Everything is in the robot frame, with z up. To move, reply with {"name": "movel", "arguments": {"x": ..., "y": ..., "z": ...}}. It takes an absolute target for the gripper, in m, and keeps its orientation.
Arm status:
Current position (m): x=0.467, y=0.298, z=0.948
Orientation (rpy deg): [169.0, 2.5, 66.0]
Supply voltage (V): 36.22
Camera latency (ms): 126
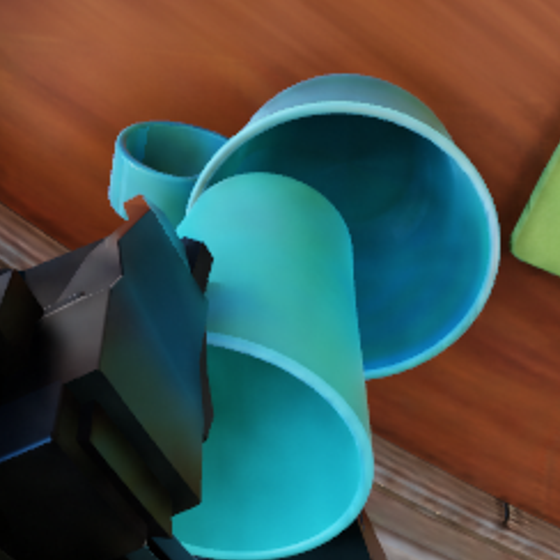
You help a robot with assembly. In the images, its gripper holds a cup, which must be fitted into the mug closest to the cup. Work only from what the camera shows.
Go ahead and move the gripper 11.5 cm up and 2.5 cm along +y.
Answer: {"name": "movel", "arguments": {"x": 0.467, "y": 0.323, "z": 1.063}}
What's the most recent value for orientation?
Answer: [169.0, 2.5, 66.0]
